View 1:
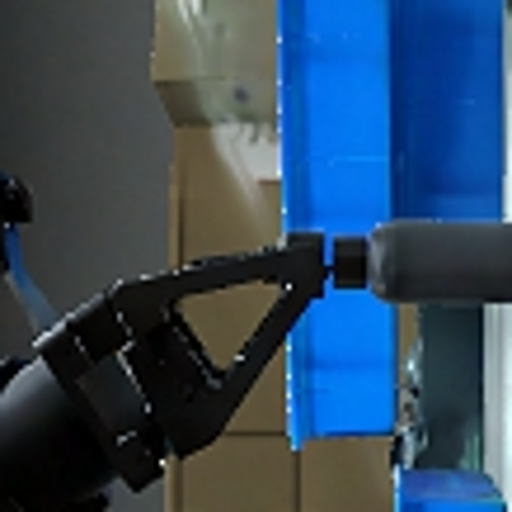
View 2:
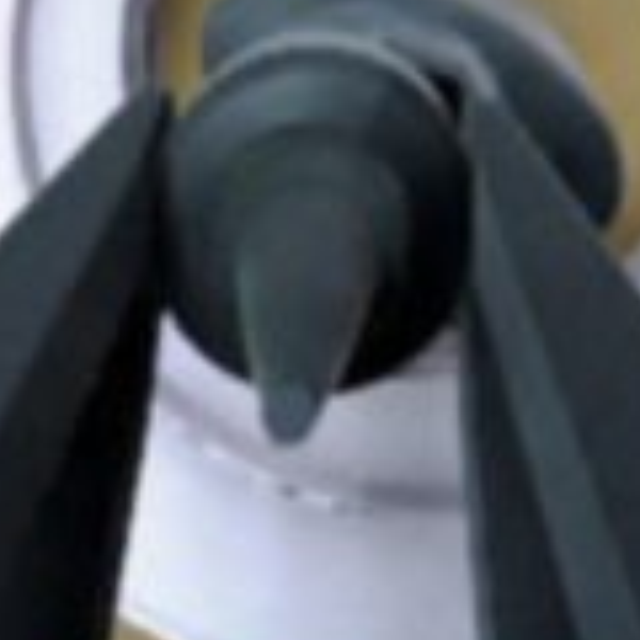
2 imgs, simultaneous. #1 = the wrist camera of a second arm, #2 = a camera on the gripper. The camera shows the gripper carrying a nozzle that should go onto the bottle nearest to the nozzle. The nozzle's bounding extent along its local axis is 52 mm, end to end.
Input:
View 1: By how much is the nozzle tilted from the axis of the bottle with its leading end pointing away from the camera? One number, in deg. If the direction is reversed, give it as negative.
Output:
6

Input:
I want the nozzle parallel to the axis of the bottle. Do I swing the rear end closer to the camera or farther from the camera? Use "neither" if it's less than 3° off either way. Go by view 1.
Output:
Farther

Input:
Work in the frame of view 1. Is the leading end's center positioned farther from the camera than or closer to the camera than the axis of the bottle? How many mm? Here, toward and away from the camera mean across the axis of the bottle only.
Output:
Farther, 6.7 mm

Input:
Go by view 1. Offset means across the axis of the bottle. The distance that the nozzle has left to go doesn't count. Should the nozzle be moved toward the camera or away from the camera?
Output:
toward the camera

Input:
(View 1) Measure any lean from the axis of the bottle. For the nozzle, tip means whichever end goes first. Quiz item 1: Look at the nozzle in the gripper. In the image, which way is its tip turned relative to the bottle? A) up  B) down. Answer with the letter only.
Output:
B

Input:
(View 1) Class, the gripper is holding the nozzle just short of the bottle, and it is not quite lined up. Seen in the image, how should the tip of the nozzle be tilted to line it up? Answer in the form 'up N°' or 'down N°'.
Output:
up 2°

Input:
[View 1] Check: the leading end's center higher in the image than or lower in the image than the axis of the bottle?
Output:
Lower

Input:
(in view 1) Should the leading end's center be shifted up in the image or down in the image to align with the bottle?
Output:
Up
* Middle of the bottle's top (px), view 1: [332, 261]
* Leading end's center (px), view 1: [324, 265]
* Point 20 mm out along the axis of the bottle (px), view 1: [280, 261]
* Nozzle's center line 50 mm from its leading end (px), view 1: [195, 262]
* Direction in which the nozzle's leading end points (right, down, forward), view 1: [1.00, 0.02, 0.09]
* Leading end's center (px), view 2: [317, 179]
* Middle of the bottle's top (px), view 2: [394, 156]
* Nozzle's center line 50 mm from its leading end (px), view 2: [291, 399]
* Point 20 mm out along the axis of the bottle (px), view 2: [378, 216]
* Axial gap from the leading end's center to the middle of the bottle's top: 3.4 mm
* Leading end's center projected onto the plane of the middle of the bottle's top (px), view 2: [321, 170]
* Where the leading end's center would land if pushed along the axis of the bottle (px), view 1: [333, 265]
